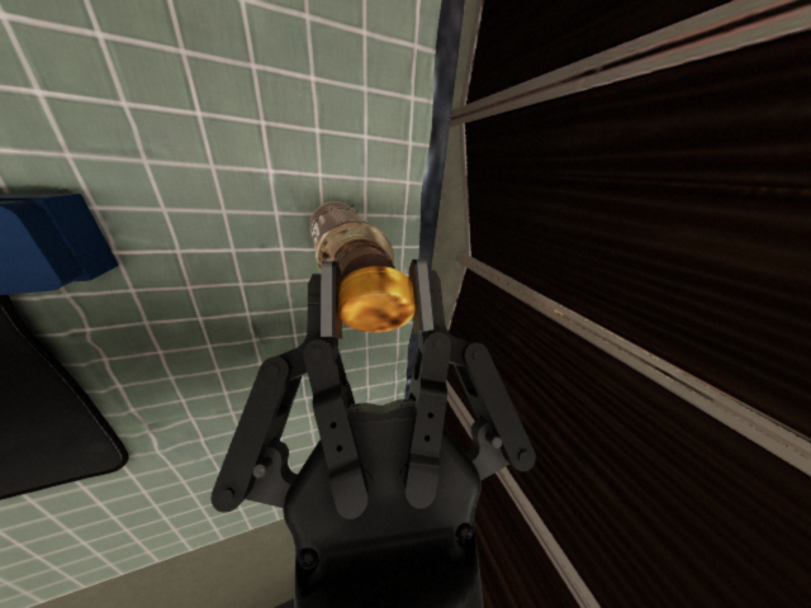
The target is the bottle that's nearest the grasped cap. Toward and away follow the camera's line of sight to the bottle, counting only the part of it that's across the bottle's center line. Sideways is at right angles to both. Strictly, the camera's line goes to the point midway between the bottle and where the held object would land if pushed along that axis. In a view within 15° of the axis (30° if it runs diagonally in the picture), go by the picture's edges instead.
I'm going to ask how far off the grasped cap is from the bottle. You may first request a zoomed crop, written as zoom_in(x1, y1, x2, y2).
zoom_in(320, 210, 450, 340)
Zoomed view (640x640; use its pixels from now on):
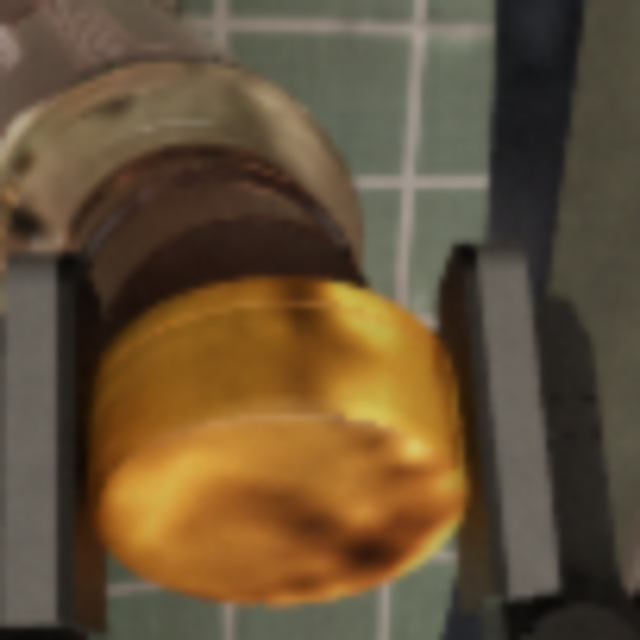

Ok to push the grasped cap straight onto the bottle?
No. Tilt the grasped cap's rear end 22° to the right and 22° nearer to the camera, pivoting on its leading end. Move the grasped cap 0.7 mm to the left. Then guide it straight on.
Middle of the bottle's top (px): (245, 357)
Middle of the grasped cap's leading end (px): (276, 397)
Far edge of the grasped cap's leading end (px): (350, 481)
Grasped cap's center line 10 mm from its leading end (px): (280, 472)
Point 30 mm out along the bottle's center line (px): (312, 472)
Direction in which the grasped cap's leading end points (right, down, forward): [-0.11, -0.83, 0.55]
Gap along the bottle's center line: 12.7 mm
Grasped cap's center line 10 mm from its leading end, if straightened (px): (299, 436)
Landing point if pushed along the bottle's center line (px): (251, 354)
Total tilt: 30°
